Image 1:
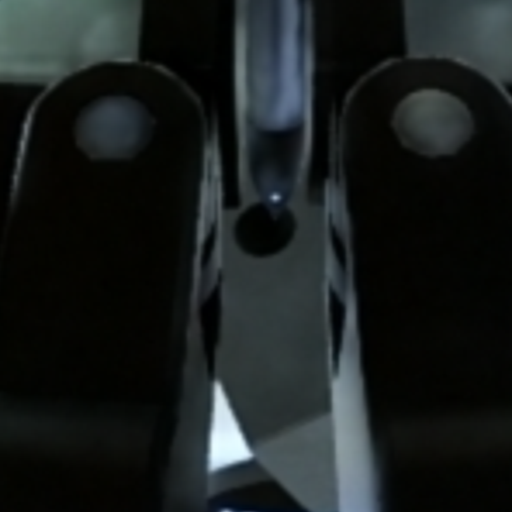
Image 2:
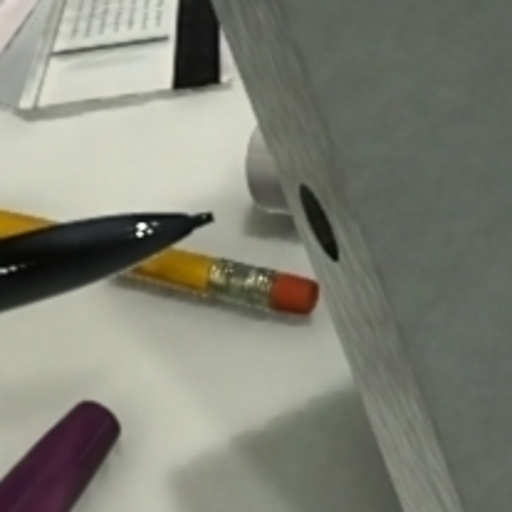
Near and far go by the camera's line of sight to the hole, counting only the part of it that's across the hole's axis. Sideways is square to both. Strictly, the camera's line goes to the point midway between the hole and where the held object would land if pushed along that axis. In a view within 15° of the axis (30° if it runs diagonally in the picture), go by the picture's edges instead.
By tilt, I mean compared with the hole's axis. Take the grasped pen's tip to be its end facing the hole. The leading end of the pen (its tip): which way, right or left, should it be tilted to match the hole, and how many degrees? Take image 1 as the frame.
Right, 13°

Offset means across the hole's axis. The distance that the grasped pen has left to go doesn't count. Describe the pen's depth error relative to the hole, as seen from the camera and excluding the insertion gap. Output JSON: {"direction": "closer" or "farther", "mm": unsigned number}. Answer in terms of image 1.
{"direction": "closer", "mm": 5}

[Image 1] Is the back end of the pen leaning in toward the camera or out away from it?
toward

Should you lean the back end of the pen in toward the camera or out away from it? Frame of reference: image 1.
away

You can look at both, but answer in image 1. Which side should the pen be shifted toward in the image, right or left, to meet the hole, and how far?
Left, 2 mm

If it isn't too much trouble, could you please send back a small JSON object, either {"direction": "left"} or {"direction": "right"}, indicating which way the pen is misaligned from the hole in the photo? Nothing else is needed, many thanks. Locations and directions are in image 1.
{"direction": "right"}

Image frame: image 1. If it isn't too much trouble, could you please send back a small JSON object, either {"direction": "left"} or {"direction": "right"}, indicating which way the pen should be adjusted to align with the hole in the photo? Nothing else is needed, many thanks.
{"direction": "left"}
